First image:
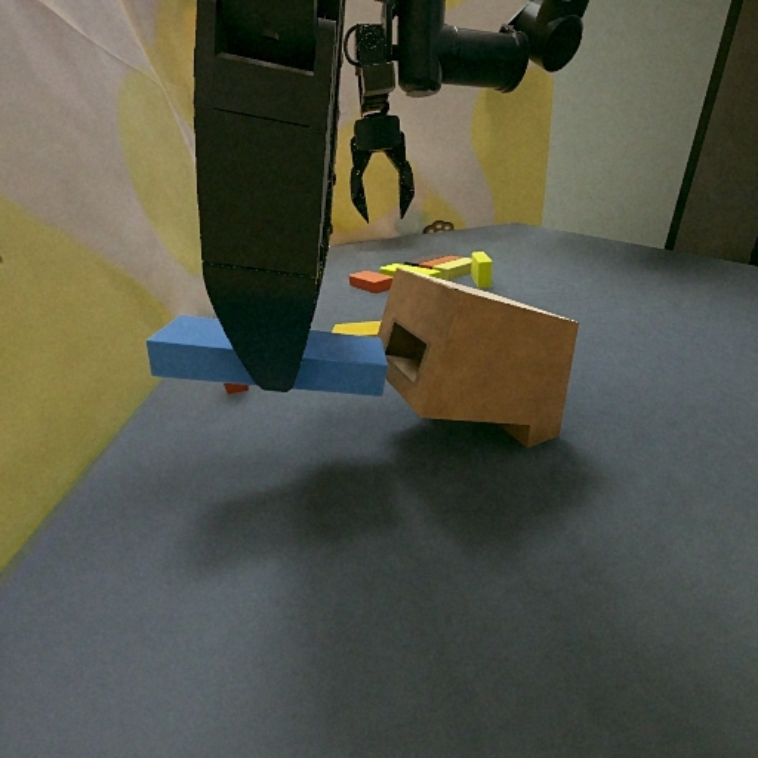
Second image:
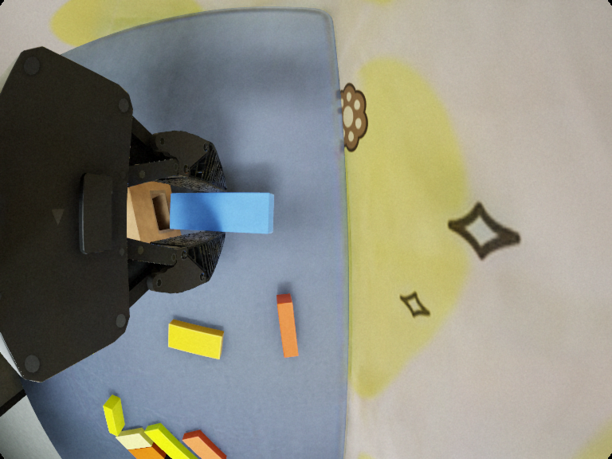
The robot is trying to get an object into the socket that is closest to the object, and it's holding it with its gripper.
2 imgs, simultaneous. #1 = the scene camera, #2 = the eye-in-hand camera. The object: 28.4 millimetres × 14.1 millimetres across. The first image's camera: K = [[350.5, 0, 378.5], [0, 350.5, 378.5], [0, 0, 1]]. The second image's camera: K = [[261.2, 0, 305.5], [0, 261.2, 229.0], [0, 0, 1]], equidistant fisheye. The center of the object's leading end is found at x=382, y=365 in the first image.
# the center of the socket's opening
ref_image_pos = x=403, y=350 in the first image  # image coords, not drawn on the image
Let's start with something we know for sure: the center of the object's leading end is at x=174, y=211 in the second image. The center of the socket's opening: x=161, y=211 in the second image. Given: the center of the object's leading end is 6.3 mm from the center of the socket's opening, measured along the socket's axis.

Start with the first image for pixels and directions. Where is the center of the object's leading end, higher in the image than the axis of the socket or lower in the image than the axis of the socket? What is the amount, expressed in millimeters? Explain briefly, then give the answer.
Leading end at x=382, y=365, socket at x=403, y=350
Gap along the axis ≈ 6.3 mm
Pushed straight in, it lands at x=395, y=367
Its miss has a component of 18.4 px toward the bottom of the picture
Scale that way ≈ 2.41 px/mm
Offset = 18.4 / 2.41 = 7.6 mm
Answer: 7.6 mm lower
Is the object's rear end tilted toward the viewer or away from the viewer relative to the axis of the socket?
away
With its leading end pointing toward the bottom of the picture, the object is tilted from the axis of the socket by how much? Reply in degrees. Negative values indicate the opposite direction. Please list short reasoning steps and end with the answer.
Leading end at x=382, y=365
50 mm back along its center line: x=257, y=352
If it were straight, that would be at x=256, y=348
The difference has a component of 5.6 px toward the bottom of the picture
At about 2.68 px/mm, that's 5.6 / 2.68 = 2.1 mm
Its rear end leans asin(2.1 / 50) = 2° that way, so its leading end points toward the top of the picture
Answer: -2
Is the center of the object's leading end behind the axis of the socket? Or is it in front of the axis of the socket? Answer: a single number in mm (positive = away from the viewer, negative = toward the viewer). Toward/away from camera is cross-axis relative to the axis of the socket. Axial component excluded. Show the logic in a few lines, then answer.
The first image: leading end at x=382, y=365, socket at x=403, y=350
The second image: leading end at x=174, y=211, socket at x=161, y=211
Let g be the gap along the axis, d the offset away from the first image's camera, and s the offset downward in the first image
s ≈ 7.6 mm
In the first image it looks 7.8 mm out along the axis: 0.87 g + 0.49 d - 0.01 s = 7.8
In the second image it looks 3.9 mm across the axis (down is positive): 0.99 d - 0.13 s = 3.9
Solving: g = 6.3 mm, d = 4.9 mm
Answer: 4.9
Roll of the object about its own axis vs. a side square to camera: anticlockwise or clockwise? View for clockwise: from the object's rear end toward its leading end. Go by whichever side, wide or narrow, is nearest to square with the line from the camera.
clockwise
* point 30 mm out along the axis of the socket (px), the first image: x=334, y=338
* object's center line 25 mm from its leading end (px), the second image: x=199, y=211
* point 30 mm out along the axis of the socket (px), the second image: x=187, y=201
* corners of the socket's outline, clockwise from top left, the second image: x=151, y=193, x=164, y=192, x=172, y=227, x=159, y=230
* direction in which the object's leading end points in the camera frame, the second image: [-0.99, -0.04, 0.13]
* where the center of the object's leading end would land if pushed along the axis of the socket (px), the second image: x=169, y=213
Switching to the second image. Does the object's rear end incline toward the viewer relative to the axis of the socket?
no
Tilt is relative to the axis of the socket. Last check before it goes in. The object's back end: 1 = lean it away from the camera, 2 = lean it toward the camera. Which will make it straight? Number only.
2
